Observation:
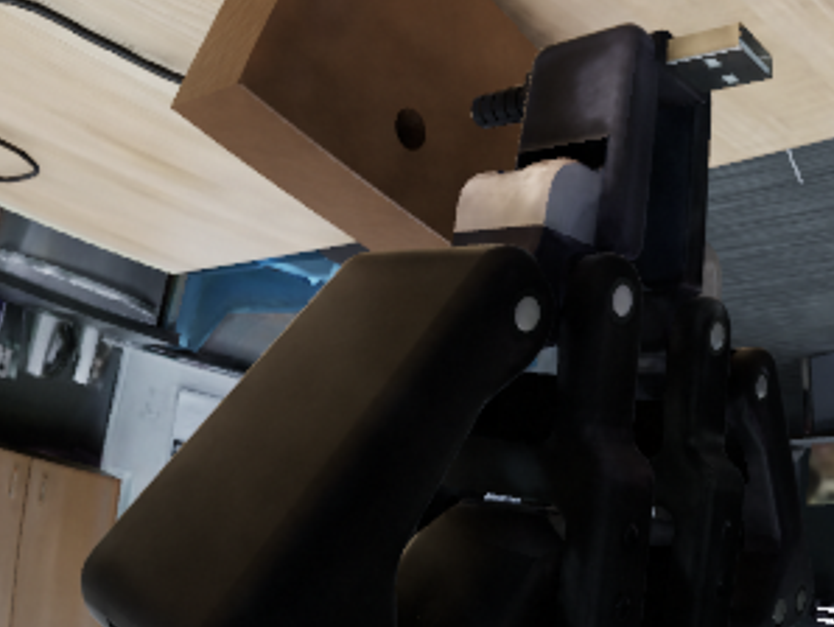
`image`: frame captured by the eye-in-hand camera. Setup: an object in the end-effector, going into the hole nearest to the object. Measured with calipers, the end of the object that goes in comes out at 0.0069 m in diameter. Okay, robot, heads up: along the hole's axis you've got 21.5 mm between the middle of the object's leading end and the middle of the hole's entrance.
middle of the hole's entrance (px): [410, 129]
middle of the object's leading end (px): [481, 112]
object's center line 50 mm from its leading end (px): [715, 60]
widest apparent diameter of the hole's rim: 44 px
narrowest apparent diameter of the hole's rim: 29 px
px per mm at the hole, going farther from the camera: 3.2
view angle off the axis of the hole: 48°
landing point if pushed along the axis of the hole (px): [401, 130]

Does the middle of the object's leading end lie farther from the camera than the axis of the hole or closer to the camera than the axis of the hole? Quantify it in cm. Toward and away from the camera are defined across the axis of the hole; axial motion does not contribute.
closer, 0.3 cm

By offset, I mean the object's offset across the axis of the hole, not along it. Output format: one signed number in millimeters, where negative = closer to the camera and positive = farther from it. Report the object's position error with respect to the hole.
-3

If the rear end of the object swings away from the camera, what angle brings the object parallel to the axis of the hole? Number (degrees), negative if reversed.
4
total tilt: 4°
